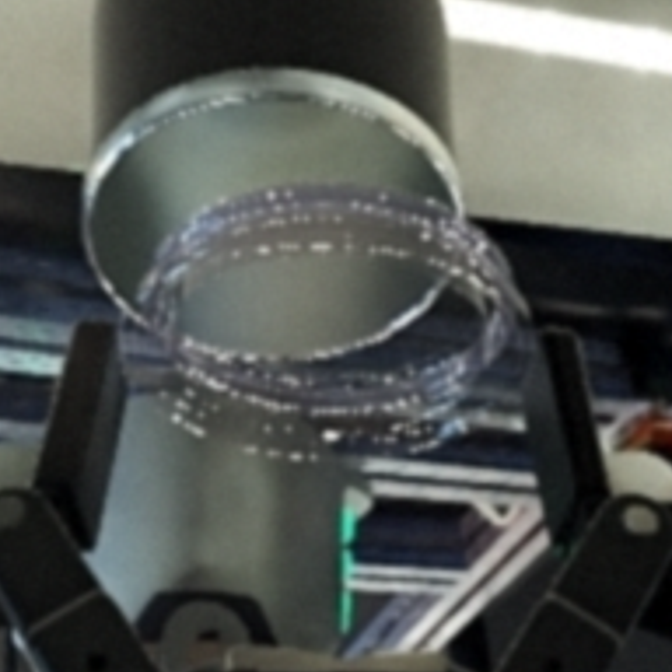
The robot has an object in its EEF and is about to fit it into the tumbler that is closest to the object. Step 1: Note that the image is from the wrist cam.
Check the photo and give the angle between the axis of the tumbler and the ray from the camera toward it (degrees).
46°

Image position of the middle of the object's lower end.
[331, 297]

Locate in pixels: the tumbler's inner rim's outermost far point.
[286, 357]

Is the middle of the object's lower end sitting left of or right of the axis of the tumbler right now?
right

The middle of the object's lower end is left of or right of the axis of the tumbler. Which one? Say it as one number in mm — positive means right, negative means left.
10

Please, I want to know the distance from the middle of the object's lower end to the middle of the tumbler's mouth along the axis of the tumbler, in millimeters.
14 mm

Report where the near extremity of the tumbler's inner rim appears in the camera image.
[266, 99]

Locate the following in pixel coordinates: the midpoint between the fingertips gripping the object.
[330, 311]

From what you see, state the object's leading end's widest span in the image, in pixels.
351 px

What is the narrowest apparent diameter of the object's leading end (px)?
207 px

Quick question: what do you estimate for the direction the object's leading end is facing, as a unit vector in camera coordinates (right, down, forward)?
[-0.01, -0.83, 0.56]

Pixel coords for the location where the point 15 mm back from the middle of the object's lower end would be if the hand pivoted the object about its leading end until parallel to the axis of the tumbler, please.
[335, 357]

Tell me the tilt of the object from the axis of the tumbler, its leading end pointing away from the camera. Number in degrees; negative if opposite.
-5

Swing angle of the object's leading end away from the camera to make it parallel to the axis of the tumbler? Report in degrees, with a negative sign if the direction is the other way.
5

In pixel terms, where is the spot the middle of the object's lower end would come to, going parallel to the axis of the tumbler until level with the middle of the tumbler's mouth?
[328, 248]

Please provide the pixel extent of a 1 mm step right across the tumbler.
4.8

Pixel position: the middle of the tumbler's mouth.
[278, 248]

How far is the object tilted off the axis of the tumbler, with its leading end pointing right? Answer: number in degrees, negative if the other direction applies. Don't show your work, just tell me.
4

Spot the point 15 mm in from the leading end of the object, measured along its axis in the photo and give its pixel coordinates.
[330, 361]
